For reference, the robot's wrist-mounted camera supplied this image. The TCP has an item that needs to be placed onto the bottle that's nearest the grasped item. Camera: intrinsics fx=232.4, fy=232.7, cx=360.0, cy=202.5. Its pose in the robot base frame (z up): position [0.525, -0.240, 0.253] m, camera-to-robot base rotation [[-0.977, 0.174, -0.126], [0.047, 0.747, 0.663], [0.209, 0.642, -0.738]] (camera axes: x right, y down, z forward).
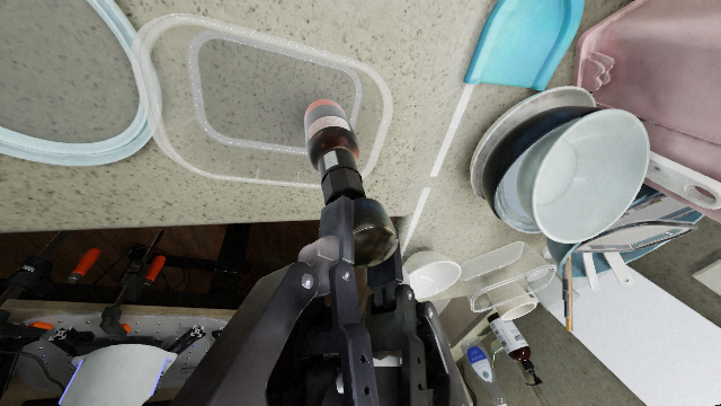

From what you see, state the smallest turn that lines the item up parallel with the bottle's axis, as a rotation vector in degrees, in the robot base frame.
[-3, 3, 0]

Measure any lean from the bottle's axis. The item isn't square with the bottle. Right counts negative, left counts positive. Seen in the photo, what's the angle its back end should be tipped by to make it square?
4°

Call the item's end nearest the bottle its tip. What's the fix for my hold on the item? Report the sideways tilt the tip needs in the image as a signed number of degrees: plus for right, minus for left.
4°

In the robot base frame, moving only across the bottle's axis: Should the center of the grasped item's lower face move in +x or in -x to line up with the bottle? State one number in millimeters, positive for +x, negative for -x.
5.2

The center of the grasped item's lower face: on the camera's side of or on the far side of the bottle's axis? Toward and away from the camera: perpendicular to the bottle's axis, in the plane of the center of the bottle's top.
far side

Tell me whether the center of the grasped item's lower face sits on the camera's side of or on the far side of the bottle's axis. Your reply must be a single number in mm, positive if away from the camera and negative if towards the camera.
4.1
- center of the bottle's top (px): (347, 204)
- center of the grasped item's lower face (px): (359, 219)
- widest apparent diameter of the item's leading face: 54 px
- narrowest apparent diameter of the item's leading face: 39 px
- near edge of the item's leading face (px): (353, 198)
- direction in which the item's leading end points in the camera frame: [-0.26, -0.59, 0.76]
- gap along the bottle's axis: 11.9 mm
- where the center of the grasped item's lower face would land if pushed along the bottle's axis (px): (355, 206)
